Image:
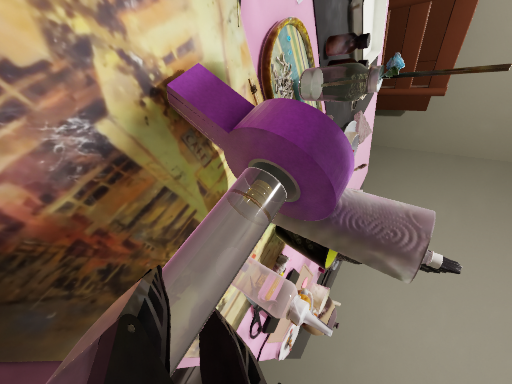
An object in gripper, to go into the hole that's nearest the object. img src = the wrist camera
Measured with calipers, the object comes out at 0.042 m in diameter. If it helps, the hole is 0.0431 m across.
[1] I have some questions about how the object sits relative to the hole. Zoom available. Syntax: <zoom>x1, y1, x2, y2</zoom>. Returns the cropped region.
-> <zoom>140, 70, 410, 340</zoom>
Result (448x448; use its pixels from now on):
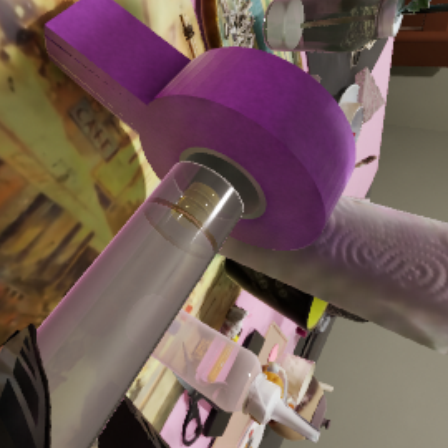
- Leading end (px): [206, 192]
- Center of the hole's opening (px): [220, 185]
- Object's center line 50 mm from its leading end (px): [146, 273]
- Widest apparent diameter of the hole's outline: 88 px
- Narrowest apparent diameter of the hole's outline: 43 px
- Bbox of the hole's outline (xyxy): [184, 152, 259, 214]
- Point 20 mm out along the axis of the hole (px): [198, 215]
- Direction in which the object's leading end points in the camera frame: [0.54, -0.72, 0.42]
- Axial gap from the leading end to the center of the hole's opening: 5.1 mm
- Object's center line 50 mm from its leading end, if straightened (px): [145, 273]
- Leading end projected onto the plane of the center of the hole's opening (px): [212, 185]
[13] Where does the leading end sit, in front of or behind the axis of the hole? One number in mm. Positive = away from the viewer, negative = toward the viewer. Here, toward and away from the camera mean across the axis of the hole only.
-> 5.0
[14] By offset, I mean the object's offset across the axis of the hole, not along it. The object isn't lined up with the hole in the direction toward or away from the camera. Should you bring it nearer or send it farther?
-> Nearer
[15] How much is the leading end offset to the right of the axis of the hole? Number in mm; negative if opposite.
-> -3.5
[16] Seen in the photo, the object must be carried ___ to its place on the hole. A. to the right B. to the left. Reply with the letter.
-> A
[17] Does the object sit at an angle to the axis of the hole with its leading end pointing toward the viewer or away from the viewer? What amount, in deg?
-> Away, 1°
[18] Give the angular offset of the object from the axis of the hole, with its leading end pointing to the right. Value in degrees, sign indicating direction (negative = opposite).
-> 0
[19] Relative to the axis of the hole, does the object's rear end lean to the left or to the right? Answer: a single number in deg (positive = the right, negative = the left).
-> 0
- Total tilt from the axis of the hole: 1°
